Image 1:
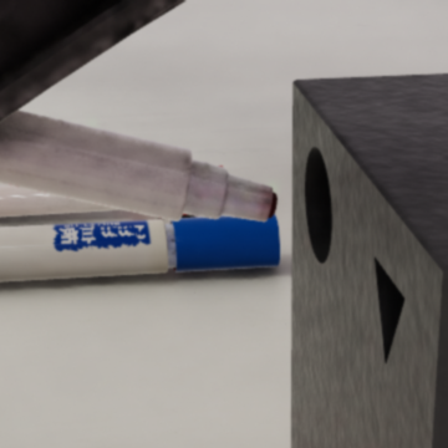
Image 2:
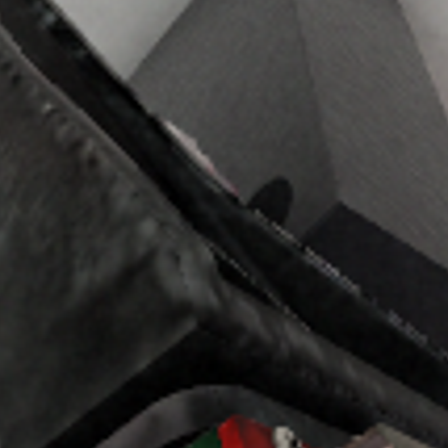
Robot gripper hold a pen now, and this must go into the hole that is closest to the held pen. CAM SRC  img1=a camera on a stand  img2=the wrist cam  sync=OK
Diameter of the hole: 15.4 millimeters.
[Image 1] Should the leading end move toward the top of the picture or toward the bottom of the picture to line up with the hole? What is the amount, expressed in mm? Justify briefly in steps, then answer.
Leading end at (275, 206), hole at (318, 205)
Gap along the axis ≈ 5.8 mm
Pushed straight in, it lands at (317, 203)
Its miss has a component of 2.2 px toward the top of the picture
Scale that way ≈ 7.56 px/mm
Offset = 2.2 / 7.56 = 0.3 mm
=> down, 0.3 mm
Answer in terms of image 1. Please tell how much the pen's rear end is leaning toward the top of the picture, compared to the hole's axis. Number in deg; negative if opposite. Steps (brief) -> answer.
Leading end at (275, 206)
30 mm back along its center line: (54, 156)
If it were straight, that would be at (53, 219)
The difference has a component of 62.7 px toward the top of the picture
At about 7.92 px/mm, that's 62.7 / 7.92 = 7.9 mm
Its rear end leans asin(7.9 / 30) = 15° that way, so its leading end points toward the bottom of the picture
=> +15
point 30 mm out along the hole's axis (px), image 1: (97, 219)
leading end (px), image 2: (232, 201)
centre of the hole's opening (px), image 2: (259, 221)
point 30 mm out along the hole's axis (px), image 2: (97, 124)
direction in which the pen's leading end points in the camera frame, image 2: [0.69, 0.44, 0.57]
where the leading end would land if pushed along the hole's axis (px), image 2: (262, 219)
